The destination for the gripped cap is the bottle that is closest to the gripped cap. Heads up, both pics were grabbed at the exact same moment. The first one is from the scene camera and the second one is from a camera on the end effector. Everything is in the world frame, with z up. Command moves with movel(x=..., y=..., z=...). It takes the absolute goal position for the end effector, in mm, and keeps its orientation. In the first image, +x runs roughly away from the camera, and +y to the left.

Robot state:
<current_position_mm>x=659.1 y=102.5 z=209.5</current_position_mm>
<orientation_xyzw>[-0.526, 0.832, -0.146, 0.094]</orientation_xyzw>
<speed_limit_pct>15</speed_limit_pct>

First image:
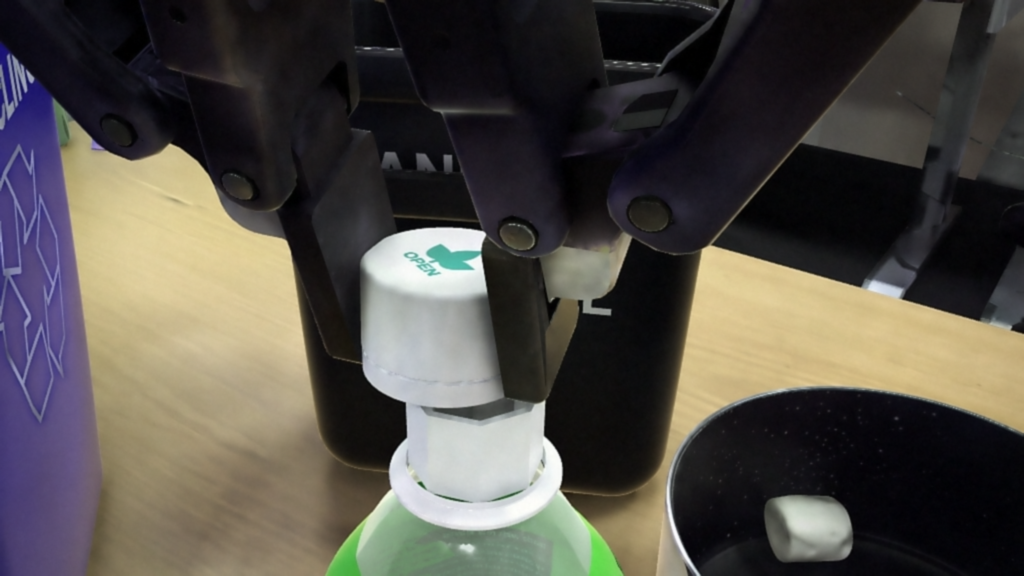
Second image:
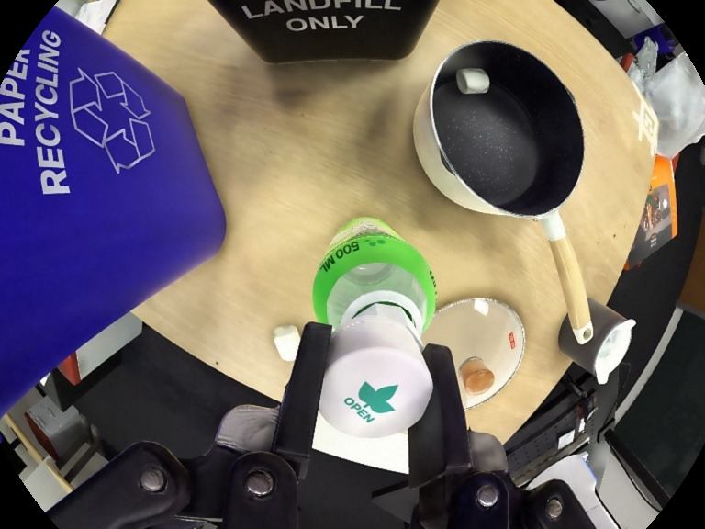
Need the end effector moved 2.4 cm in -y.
movel(x=659.1, y=78.5, z=209.5)
